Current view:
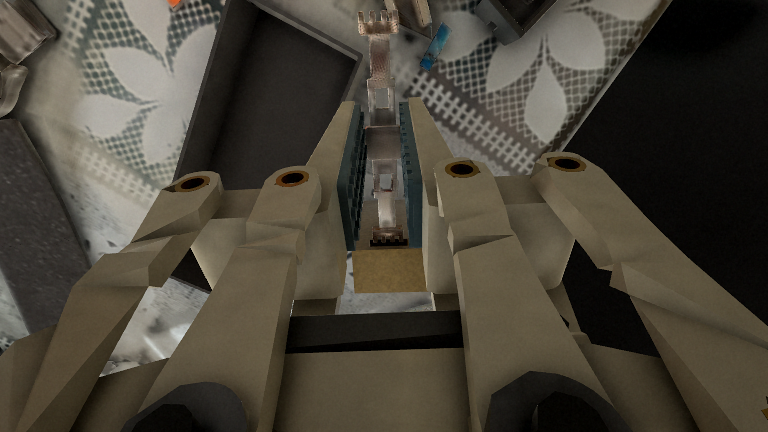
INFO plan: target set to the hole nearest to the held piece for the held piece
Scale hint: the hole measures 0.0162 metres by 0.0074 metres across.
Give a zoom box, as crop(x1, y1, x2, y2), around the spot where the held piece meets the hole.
crop(300, 130, 450, 280)
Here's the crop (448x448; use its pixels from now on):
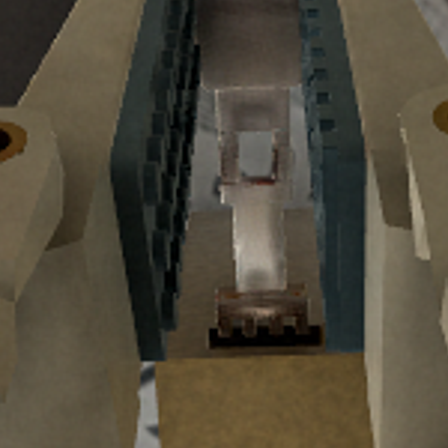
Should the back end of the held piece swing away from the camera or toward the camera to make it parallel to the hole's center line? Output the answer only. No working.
Away
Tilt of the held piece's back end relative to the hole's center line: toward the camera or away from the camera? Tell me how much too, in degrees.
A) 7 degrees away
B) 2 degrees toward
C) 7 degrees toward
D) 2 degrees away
C
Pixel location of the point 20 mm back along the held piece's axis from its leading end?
[257, 197]
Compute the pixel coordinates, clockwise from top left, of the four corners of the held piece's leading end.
[219, 326], [307, 323], [308, 335], [218, 338]
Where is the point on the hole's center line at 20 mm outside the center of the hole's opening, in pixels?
[260, 197]
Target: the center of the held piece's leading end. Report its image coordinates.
[263, 330]
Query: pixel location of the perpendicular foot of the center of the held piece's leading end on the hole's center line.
[264, 330]
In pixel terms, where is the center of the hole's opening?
[264, 336]
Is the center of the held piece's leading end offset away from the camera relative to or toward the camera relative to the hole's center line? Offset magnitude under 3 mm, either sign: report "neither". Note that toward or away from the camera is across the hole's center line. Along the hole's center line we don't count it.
neither
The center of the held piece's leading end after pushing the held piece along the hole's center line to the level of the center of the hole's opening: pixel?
[263, 336]
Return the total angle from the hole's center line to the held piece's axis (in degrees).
7
